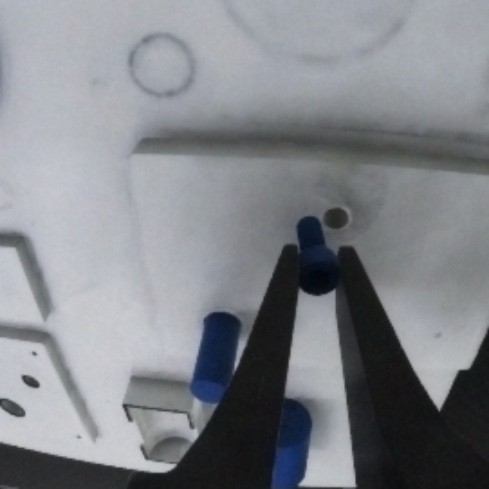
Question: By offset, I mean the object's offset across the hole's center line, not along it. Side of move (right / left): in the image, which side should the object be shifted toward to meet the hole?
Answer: Right

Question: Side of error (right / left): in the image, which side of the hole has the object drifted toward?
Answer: Left

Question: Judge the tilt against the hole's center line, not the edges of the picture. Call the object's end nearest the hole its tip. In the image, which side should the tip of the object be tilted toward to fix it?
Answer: Right

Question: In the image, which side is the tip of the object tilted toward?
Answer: Left

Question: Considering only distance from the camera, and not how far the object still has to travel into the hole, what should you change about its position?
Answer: Move it farther from the camera

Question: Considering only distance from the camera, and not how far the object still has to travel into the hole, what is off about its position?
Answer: It is too close to the camera

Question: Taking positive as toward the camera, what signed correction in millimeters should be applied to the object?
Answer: -6 mm
